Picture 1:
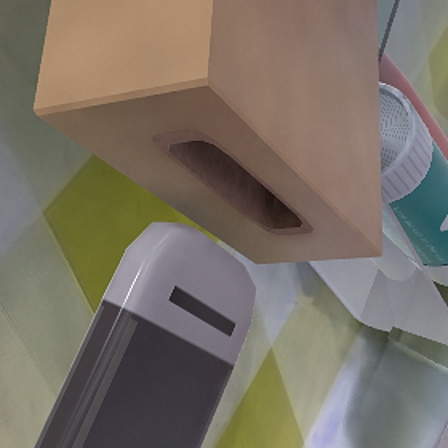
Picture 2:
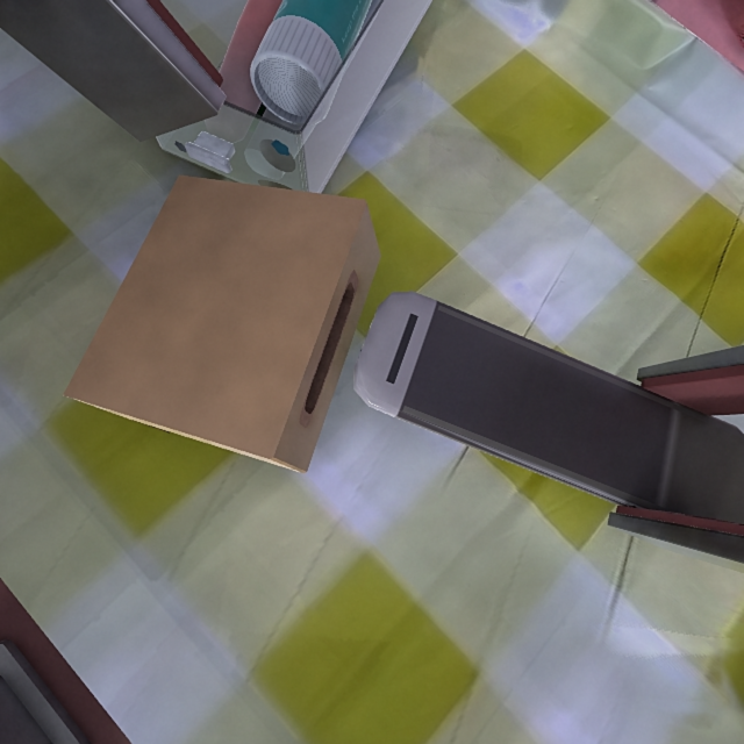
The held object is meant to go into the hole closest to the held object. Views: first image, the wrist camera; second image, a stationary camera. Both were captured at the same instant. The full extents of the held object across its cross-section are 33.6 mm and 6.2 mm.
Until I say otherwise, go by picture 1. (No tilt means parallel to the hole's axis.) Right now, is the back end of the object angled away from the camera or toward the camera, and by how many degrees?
Away from the camera, 7.2 degrees
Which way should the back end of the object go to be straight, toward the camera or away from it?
Toward the camera, by 7.2°.
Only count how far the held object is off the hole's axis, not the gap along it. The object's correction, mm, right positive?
3.6 mm
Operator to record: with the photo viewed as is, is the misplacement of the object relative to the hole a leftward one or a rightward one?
Leftward
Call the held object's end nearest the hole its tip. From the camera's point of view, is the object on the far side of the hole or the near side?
The far side
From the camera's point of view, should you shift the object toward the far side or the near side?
The near side
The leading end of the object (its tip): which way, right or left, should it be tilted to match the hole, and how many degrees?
Left, 19.8°
